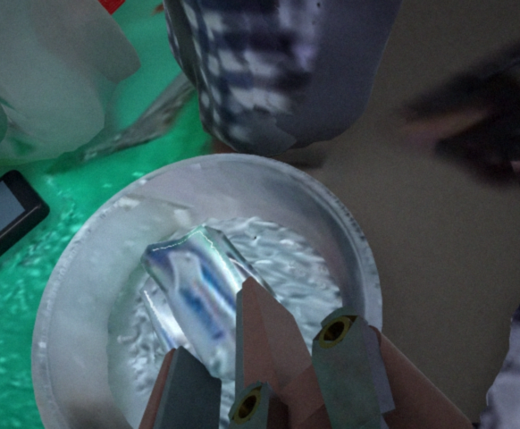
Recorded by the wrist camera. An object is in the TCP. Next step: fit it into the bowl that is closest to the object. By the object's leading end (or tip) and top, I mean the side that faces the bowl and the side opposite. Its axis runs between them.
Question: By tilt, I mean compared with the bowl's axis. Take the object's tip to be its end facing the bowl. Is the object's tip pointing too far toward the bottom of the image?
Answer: No
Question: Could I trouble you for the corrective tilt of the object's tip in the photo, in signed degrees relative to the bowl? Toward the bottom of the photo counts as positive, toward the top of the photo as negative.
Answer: +9°
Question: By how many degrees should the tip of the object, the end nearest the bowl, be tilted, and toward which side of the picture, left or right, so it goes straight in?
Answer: 14° to the left
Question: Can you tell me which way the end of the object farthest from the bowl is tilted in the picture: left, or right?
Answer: Left
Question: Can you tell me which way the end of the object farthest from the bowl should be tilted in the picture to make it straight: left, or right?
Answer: Right
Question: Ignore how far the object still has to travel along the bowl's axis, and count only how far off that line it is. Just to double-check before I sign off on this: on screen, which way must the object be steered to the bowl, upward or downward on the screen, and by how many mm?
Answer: Upward, 10.5 mm
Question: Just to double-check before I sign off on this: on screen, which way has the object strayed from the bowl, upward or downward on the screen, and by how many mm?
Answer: Downward, 10.5 mm
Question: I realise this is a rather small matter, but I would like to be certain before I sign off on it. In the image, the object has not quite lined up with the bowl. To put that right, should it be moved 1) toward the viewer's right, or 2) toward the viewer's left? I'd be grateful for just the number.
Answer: 2
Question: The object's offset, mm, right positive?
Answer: 12.5 mm
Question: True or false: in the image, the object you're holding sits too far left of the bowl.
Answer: False
